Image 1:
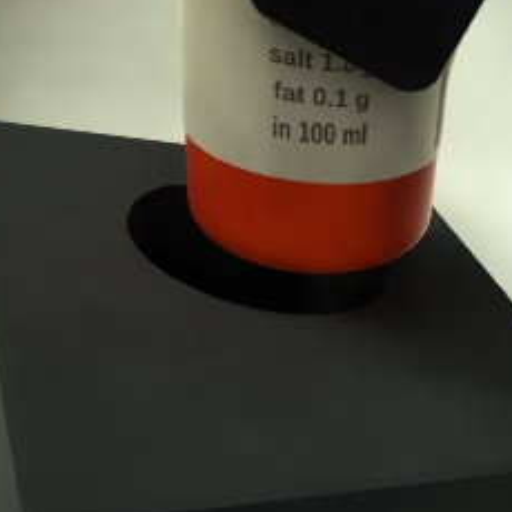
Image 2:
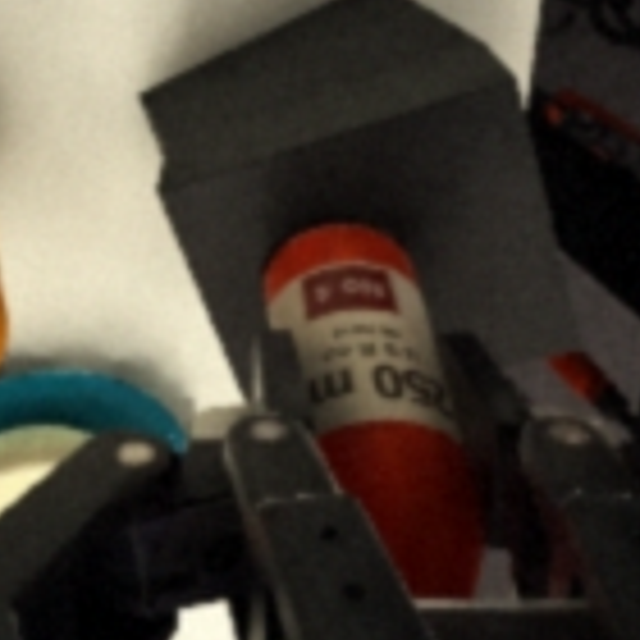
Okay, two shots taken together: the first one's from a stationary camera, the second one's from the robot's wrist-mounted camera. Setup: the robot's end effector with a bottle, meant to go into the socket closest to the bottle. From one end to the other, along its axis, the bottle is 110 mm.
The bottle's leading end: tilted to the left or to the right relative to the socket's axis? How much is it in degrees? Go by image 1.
11° right

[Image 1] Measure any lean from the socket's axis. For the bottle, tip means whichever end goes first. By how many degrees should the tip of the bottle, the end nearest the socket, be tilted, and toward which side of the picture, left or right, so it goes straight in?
11° to the left
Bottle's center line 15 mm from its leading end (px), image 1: (317, 125)
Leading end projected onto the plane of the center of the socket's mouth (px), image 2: (333, 265)
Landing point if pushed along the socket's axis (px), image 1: (305, 248)
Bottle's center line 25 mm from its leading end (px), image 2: (352, 359)

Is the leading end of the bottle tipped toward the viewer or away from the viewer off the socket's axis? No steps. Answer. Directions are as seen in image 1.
Away

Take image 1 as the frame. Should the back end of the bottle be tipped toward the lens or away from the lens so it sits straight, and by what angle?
Away from the lens, 4°

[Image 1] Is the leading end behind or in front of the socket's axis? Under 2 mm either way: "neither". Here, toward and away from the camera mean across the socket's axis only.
neither
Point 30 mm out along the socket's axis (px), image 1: (317, 42)
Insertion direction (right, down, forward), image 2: [0.03, -0.38, 0.93]

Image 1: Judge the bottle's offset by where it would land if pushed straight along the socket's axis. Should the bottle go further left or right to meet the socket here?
left

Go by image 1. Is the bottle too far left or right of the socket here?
right
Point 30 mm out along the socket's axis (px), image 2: (352, 366)
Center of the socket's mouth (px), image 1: (266, 242)
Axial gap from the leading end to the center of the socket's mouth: 4.2 mm
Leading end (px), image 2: (335, 275)
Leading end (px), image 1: (312, 223)
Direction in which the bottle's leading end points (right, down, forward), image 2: [-0.02, -0.55, 0.84]
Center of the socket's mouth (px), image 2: (337, 286)
